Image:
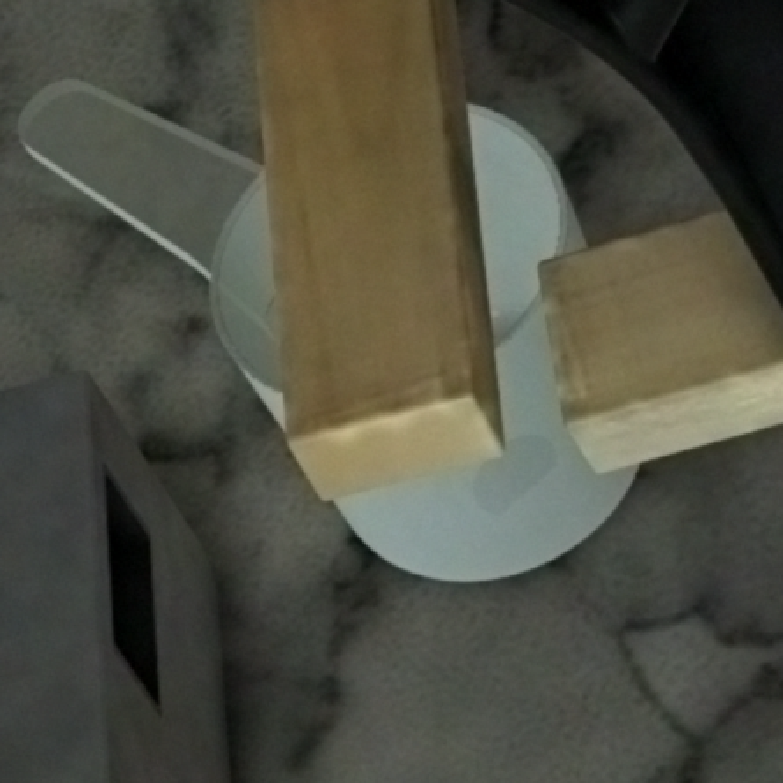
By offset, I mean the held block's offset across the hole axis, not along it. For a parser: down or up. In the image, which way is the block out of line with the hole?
up
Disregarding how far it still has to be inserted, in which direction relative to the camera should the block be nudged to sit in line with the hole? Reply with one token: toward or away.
away
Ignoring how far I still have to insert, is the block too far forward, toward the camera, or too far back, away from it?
It's too far forward.
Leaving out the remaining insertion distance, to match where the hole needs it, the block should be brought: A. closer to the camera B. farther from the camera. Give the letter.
B
